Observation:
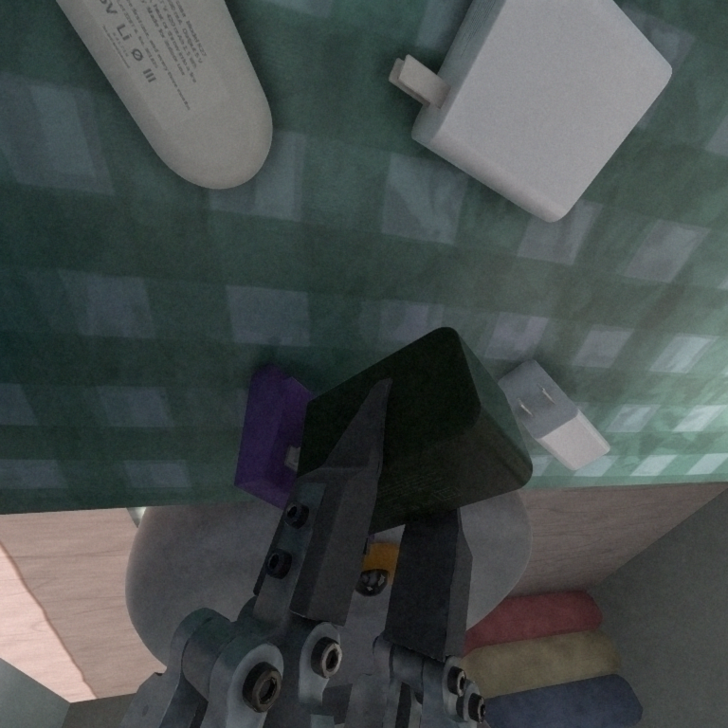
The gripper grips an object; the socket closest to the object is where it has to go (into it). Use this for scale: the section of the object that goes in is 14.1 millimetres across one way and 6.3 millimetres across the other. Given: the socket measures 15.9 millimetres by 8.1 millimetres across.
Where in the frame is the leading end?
(306, 462)
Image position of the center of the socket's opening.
(301, 463)
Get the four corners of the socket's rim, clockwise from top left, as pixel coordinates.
(290, 446), (315, 462), (311, 480), (286, 464)
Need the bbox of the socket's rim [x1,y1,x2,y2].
[286, 446, 315, 480]
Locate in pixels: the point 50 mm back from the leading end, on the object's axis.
(408, 415)
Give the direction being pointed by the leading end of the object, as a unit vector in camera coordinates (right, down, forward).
[-0.78, 0.45, 0.43]
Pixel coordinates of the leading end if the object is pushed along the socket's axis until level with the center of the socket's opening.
(298, 464)
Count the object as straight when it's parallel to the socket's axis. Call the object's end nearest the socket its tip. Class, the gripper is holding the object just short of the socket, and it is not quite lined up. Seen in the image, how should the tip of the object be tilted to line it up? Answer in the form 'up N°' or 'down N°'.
up 8°
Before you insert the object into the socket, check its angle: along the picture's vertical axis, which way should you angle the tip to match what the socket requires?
Up
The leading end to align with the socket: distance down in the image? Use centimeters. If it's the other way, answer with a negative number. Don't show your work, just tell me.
0.0
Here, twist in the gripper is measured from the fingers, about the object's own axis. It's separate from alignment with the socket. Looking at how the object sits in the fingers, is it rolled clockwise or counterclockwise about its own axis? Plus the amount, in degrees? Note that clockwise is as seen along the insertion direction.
Counterclockwise, 1°
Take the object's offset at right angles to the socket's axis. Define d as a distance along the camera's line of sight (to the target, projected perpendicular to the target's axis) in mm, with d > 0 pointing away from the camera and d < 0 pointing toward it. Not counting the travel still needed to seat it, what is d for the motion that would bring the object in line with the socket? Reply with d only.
2
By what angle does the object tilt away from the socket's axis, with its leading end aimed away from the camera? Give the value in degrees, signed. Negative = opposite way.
0
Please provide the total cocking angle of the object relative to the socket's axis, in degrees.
8°
